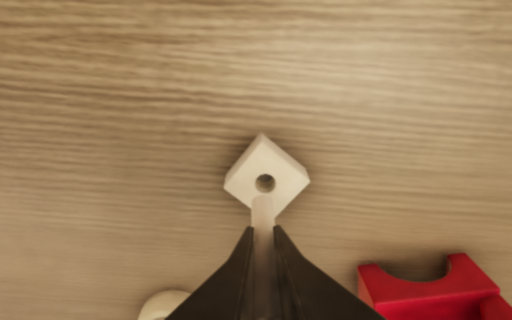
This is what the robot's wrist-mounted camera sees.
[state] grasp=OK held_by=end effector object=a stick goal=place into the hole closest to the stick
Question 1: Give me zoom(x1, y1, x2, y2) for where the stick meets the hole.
zoom(190, 140, 310, 260)
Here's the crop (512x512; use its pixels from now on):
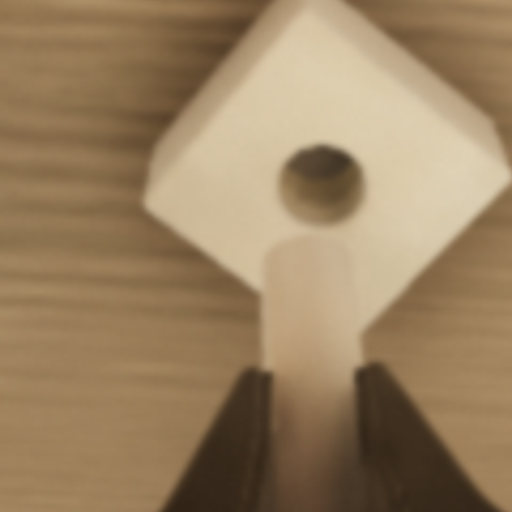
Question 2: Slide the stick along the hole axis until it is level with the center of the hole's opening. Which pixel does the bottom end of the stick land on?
(304,191)
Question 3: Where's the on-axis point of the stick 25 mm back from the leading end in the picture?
(319,491)
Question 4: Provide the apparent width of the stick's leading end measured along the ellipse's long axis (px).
92 px
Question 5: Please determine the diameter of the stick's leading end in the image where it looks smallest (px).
60 px
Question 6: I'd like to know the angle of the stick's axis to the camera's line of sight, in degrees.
49.7°
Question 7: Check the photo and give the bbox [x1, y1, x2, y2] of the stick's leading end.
[261, 232, 353, 293]
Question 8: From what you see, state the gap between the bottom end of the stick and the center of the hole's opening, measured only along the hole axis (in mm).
17.2 mm
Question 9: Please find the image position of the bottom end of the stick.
(307,263)
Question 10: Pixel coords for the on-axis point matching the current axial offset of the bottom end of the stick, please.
(326,260)
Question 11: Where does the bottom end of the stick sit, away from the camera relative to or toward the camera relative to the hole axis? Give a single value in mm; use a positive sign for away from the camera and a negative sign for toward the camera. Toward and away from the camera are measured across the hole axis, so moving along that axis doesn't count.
0.2
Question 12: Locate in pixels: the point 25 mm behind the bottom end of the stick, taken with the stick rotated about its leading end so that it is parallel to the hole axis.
(313,405)
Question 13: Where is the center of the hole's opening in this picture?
(321,188)
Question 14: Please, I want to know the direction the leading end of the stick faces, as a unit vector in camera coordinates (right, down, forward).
[-0.03, -0.68, 0.74]
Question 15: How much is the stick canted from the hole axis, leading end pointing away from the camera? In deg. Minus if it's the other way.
-22.8
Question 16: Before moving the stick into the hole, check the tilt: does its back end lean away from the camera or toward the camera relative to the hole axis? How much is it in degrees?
away, 22.8°
